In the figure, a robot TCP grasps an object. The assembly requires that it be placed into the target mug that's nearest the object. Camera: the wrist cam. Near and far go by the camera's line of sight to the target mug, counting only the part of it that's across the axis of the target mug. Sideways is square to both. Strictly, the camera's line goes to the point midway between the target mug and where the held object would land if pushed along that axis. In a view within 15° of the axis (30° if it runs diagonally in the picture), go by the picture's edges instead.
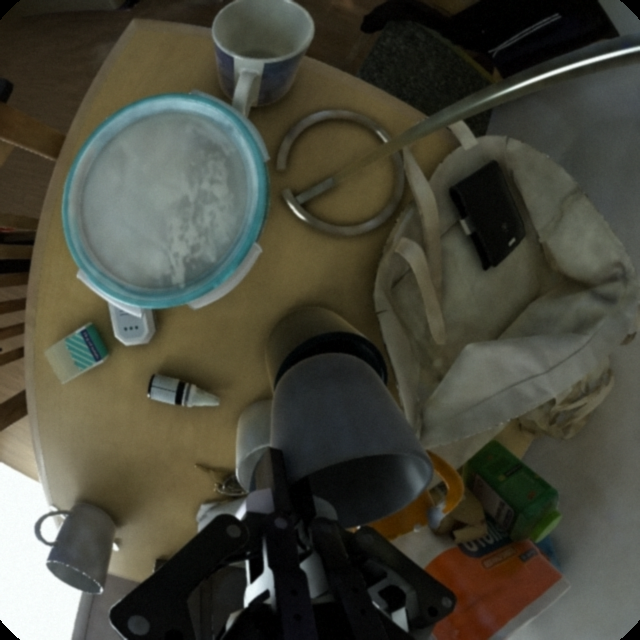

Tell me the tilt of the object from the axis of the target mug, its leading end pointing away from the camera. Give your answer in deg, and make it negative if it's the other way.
-11
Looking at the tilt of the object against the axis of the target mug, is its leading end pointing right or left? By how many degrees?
Right, 10°
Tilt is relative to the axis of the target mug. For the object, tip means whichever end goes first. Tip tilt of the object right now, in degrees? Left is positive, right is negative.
-10°
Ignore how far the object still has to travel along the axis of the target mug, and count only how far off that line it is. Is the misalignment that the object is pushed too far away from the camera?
No
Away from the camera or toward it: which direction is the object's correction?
Away from the camera.
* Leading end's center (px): (326, 395)
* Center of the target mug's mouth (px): (334, 389)
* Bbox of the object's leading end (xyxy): [274, 352, 376, 429]
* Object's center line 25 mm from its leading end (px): (333, 420)
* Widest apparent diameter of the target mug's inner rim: 108 px
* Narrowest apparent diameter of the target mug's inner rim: 90 px
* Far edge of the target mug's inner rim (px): (355, 425)
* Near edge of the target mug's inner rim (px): (309, 346)
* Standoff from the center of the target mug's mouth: 20.3 mm
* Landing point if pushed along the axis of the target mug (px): (320, 382)
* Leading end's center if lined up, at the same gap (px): (342, 402)
